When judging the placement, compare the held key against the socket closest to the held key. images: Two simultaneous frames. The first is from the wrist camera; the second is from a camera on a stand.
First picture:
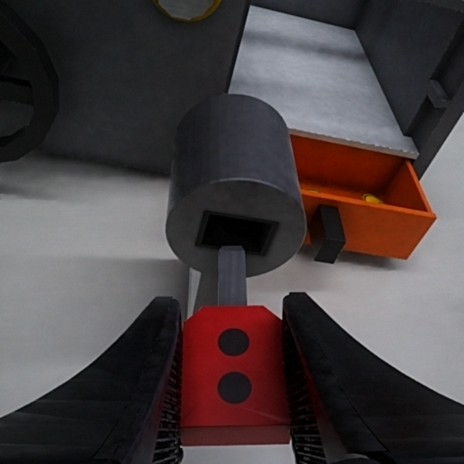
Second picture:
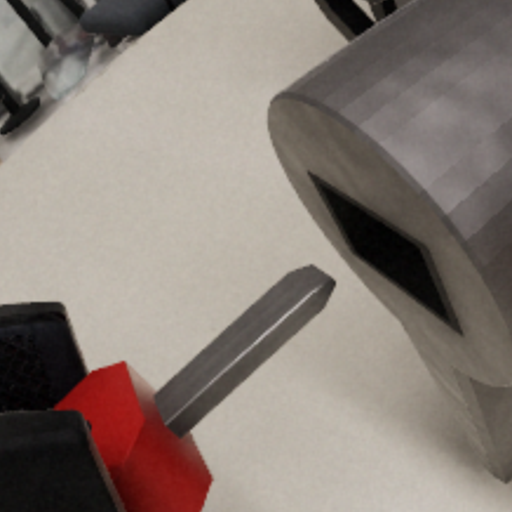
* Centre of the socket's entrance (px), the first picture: (236, 234)
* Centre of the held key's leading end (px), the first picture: (231, 246)
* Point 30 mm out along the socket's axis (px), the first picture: (239, 310)
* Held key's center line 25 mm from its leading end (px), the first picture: (233, 314)
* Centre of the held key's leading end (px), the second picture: (324, 272)
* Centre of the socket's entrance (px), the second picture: (383, 250)
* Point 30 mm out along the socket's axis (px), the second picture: (195, 411)
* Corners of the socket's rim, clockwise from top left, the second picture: (317, 181), (418, 247), (451, 324), (356, 252)
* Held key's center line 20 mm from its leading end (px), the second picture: (202, 383)
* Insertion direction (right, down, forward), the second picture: [0.75, -0.65, 0.16]
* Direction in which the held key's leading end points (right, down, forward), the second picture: [0.73, -0.67, 0.13]
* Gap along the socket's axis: 7.3 mm
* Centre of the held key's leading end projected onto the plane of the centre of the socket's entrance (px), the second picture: (369, 235)
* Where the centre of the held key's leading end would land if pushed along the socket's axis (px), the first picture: (231, 230)
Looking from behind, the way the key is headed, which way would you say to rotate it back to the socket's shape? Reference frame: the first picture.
Clockwise.
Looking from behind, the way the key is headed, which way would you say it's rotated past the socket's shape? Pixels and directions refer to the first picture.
Counterclockwise.
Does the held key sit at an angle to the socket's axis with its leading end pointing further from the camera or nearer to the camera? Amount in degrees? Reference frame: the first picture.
2 deg nearer
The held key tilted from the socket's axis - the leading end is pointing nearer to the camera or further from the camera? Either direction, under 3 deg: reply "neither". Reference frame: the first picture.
neither
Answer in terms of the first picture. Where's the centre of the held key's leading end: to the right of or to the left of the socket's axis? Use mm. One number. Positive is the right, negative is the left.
-1.6
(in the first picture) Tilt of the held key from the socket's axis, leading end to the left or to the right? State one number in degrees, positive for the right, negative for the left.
1
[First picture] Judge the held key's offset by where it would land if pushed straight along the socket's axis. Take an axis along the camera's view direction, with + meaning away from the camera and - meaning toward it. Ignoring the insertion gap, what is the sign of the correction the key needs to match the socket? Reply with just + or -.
+
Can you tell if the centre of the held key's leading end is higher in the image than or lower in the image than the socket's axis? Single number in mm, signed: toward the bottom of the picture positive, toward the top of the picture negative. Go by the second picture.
-2.5
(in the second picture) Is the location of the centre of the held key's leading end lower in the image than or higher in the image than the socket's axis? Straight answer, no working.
Higher
